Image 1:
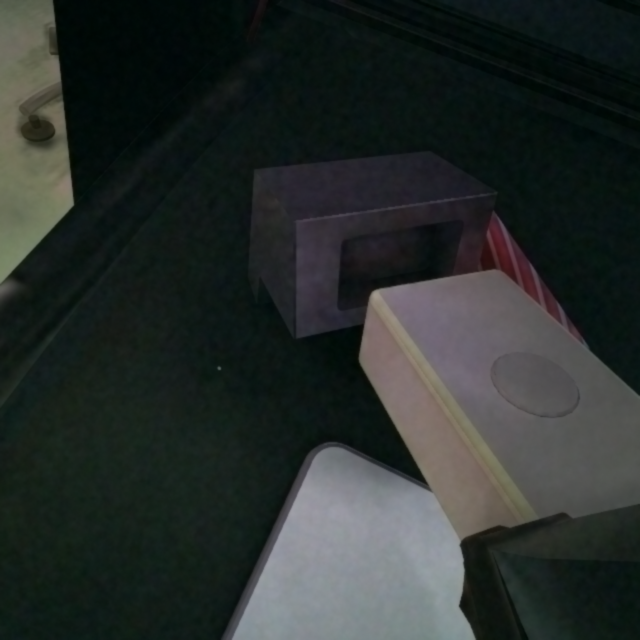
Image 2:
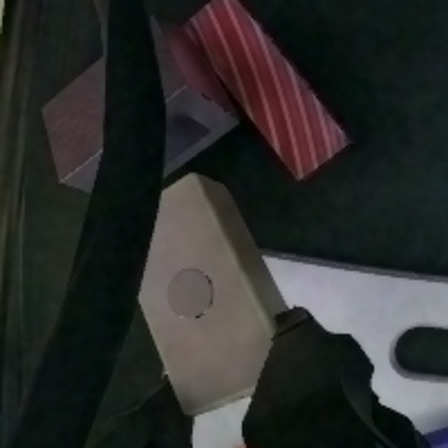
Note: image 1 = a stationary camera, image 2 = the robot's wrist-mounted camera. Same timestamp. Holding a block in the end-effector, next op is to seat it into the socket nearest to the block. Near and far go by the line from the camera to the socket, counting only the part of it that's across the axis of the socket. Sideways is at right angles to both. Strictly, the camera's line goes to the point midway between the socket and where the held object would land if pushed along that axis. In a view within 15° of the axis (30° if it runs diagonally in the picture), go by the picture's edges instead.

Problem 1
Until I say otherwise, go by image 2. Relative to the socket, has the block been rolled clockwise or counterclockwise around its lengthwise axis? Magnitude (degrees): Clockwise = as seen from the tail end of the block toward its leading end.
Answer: Clockwise, 1°
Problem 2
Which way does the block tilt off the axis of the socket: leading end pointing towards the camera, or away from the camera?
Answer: Towards
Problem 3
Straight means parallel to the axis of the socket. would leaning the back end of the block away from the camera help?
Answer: no
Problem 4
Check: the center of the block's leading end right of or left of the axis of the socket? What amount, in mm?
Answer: Left, 2.6 mm
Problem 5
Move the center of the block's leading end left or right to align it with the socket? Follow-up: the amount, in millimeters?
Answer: Right, 2.6 mm
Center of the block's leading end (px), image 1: (426, 311)
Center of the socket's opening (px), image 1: (400, 265)
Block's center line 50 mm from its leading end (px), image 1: (560, 484)
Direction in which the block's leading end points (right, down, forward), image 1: [-0.33, -0.63, 0.70]
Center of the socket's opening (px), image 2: (155, 150)
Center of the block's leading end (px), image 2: (168, 202)
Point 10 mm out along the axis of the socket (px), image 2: (164, 172)
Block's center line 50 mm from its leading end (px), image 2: (224, 335)
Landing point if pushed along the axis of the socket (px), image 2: (150, 156)
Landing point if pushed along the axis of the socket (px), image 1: (388, 271)
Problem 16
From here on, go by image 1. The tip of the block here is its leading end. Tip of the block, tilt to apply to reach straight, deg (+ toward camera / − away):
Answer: -2°
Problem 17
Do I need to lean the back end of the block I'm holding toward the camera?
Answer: Yes.
